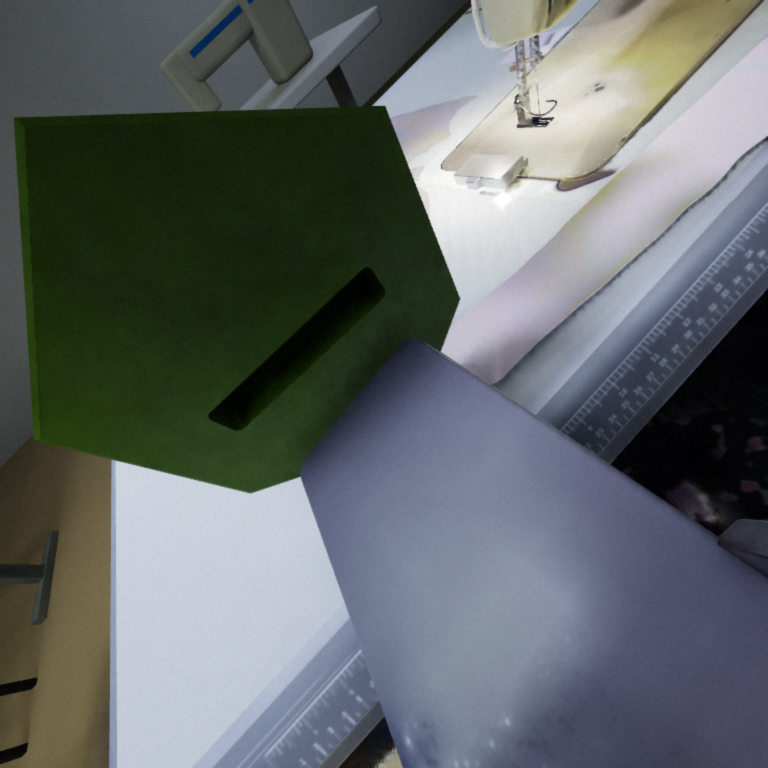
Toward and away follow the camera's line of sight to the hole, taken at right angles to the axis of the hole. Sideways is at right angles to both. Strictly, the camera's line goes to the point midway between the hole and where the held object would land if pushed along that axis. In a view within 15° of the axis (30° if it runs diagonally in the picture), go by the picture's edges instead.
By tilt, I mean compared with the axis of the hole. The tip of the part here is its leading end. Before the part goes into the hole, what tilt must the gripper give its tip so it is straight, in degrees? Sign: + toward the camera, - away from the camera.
+9°

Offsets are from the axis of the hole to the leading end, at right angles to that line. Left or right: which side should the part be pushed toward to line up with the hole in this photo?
left

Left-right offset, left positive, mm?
-7 mm

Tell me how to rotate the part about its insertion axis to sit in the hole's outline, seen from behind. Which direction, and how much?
Clockwise, 8 degrees

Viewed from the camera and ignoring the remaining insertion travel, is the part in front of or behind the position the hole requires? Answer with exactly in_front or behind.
behind

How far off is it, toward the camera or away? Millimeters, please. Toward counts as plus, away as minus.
-35 mm
